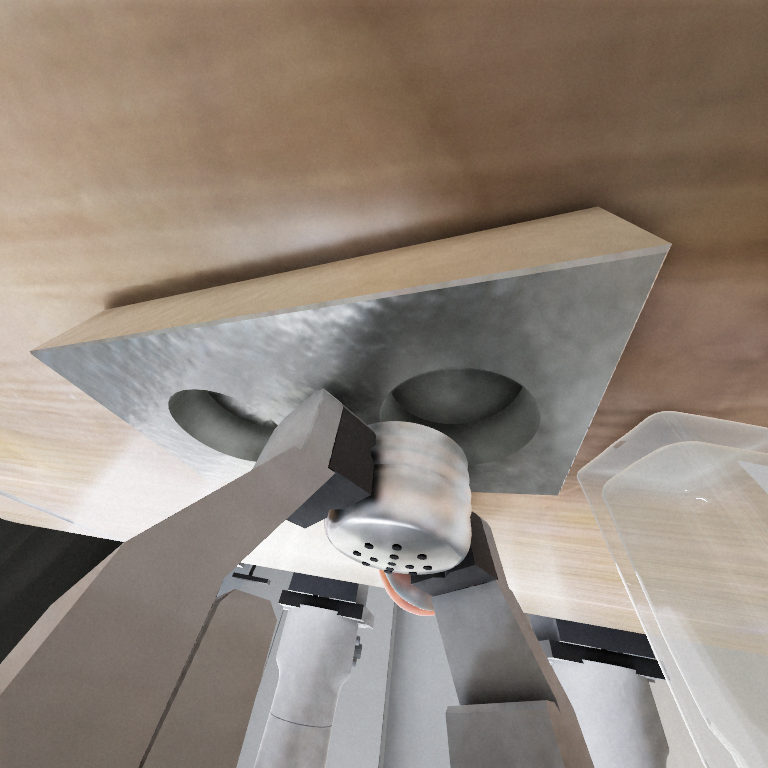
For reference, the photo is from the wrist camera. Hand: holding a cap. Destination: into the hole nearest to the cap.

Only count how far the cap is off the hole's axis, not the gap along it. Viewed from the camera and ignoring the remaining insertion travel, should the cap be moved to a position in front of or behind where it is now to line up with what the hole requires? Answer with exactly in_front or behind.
in_front
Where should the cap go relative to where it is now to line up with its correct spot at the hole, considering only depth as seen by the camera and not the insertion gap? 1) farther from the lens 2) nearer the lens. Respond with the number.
2
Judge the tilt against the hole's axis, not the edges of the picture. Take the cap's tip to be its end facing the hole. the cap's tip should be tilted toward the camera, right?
yes
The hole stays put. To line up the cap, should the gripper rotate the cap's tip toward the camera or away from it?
Rotate the tip 5° toward the camera.
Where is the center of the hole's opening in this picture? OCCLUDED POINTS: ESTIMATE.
(454, 426)
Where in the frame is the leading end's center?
(402, 464)
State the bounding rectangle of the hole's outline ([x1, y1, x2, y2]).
[379, 368, 540, 465]
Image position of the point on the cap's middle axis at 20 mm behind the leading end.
(393, 549)
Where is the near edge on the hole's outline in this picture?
(463, 367)
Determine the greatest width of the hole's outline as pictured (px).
161 px
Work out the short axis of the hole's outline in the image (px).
97 px
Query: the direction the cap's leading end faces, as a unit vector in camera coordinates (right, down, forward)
[0.14, -0.63, 0.77]
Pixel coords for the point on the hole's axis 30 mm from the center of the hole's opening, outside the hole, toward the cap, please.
(463, 598)
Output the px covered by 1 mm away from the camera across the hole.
2.8
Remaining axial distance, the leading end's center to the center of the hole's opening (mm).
2.2 mm
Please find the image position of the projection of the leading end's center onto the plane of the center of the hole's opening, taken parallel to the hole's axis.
(403, 457)
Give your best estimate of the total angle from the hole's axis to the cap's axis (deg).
5 degrees
